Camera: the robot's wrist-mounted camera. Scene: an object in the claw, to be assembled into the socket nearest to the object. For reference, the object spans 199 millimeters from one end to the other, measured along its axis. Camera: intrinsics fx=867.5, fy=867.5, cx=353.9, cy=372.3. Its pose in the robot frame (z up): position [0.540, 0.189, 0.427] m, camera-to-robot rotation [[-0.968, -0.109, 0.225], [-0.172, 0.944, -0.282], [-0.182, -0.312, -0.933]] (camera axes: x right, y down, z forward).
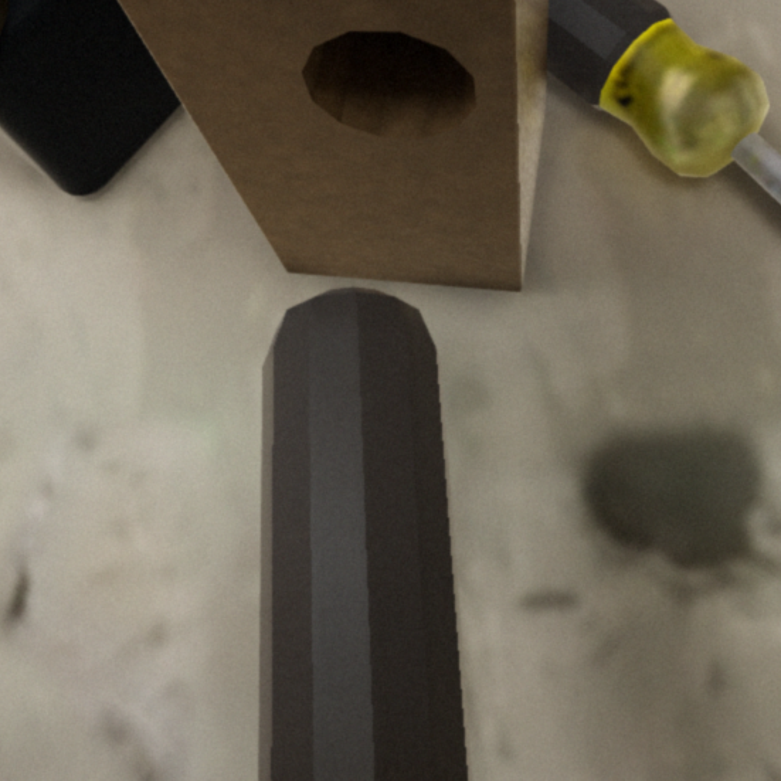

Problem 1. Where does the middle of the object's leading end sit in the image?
(348, 306)
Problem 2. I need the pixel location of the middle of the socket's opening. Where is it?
(389, 89)
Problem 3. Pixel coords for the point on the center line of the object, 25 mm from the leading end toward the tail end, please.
(358, 482)
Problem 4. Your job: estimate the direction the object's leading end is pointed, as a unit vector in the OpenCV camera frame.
[-0.05, -0.92, 0.39]
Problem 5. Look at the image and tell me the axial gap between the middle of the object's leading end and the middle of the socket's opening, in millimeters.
32 mm
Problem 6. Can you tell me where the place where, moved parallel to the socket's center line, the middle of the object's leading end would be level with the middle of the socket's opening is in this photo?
(386, 107)
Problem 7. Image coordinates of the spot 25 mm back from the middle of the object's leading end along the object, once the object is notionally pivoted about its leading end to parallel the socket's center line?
(315, 484)
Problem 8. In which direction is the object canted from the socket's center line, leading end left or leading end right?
left
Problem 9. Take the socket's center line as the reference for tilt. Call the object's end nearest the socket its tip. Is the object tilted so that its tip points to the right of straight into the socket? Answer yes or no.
no
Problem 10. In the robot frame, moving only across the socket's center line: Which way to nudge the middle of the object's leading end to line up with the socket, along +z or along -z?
+z
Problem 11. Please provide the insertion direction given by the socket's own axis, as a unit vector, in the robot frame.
[0.00, -1.00, 0.00]
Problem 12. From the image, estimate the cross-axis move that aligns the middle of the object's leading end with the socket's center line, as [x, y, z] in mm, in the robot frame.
[-1.1, 0.0, 4.4]
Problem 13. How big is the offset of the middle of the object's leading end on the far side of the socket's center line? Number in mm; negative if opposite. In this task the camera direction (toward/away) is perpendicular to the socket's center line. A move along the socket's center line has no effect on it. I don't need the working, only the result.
5
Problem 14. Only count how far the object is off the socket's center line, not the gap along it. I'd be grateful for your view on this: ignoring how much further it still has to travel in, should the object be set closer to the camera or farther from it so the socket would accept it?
closer
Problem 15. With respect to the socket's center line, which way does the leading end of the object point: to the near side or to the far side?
far side
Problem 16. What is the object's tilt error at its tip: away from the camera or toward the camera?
The tip is off by 7° away from the camera.
